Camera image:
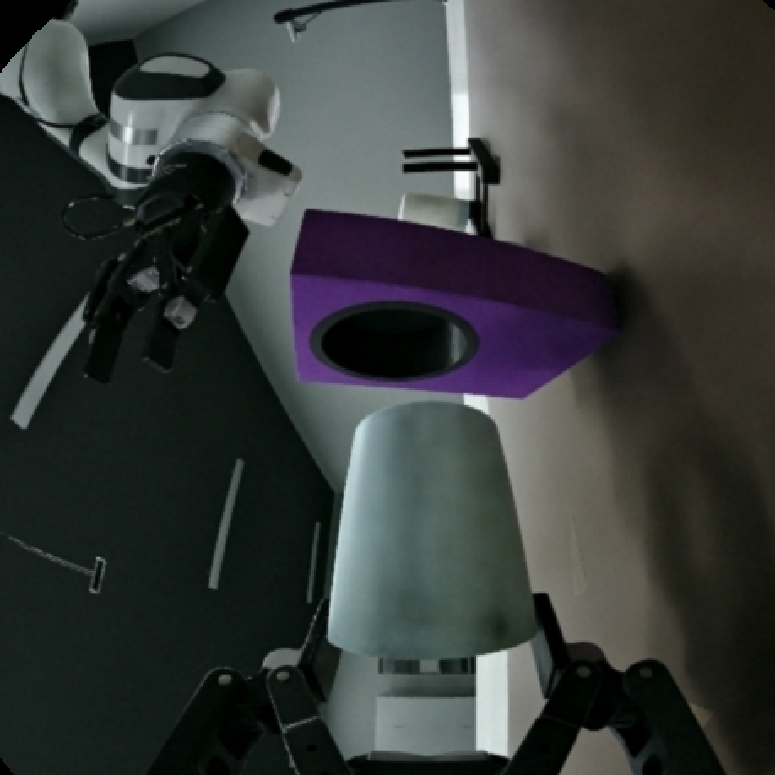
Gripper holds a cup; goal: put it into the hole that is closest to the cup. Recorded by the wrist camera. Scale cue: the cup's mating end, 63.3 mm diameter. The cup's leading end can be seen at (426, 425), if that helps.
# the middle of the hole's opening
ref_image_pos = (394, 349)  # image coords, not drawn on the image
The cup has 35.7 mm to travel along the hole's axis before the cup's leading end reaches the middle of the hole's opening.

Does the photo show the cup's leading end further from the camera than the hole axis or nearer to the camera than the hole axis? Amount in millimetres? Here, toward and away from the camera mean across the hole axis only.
Nearer, 1 mm
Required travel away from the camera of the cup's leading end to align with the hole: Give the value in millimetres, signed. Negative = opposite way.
1
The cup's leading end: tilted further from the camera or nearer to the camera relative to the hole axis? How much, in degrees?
Further, 5.6 degrees
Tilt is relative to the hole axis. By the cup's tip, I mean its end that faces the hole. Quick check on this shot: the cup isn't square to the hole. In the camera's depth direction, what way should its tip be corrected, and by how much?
Toward the camera, 5.6°
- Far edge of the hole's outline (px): (396, 377)
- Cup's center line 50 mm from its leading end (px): (430, 550)
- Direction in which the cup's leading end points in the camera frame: [-0.02, -0.92, 0.39]
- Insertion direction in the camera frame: [-0.02, -0.95, 0.30]
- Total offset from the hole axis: 14 mm
